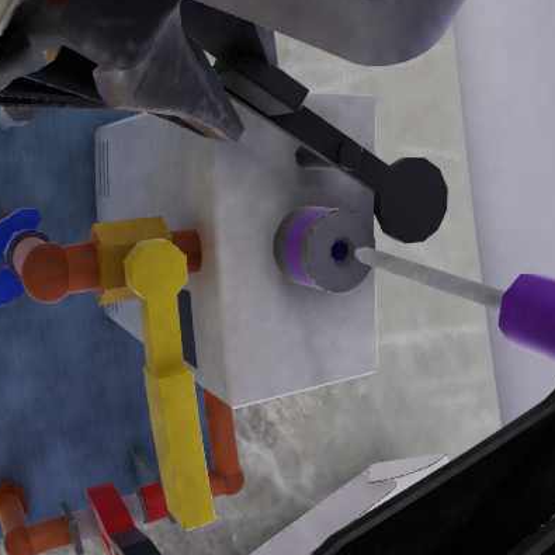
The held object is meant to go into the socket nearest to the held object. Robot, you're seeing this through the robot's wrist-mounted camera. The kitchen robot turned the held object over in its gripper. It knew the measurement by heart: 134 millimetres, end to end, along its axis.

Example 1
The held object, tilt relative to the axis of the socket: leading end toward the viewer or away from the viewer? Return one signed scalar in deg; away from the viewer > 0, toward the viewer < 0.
-2

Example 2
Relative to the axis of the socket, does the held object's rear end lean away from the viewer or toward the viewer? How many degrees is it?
2° away

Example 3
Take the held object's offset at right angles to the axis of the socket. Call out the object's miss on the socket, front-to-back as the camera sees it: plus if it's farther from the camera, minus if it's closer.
-5.7 mm

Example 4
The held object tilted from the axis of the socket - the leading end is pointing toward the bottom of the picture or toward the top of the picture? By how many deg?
4° up

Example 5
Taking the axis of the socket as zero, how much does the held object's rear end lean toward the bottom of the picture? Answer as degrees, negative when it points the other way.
4

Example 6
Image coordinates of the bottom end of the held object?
(357, 252)

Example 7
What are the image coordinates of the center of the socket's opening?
(341, 251)

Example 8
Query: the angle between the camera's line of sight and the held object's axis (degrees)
36

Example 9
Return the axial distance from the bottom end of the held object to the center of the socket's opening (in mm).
18.3

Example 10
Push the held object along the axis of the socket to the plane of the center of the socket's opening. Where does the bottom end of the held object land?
(327, 247)

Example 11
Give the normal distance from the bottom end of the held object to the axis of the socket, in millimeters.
5.8
